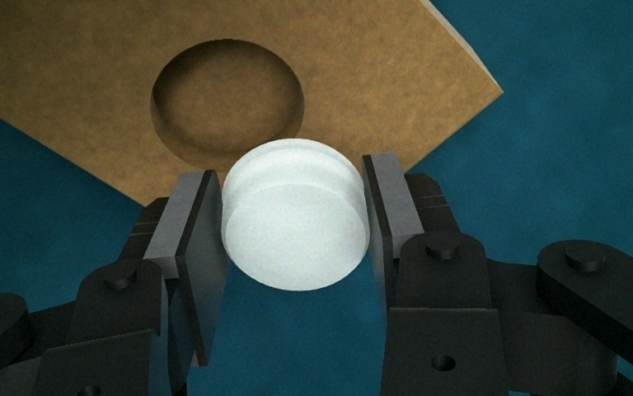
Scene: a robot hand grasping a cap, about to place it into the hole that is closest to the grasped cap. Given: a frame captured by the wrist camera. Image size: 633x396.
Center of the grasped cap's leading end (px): [293, 197]
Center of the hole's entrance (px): [228, 110]
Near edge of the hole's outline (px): [218, 39]
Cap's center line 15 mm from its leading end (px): [294, 240]
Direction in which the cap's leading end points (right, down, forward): [-0.03, -0.57, 0.82]
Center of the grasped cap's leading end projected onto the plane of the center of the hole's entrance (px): [284, 140]
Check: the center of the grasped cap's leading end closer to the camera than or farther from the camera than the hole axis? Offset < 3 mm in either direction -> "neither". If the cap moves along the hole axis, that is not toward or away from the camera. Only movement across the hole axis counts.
Farther
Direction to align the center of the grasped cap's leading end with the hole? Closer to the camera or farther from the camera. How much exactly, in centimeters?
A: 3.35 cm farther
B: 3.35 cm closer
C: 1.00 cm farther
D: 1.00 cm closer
D
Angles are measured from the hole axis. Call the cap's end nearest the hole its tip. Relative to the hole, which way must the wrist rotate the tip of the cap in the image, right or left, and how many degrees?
Left, 6 degrees
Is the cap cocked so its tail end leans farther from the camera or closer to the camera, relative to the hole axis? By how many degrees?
Closer, 3°
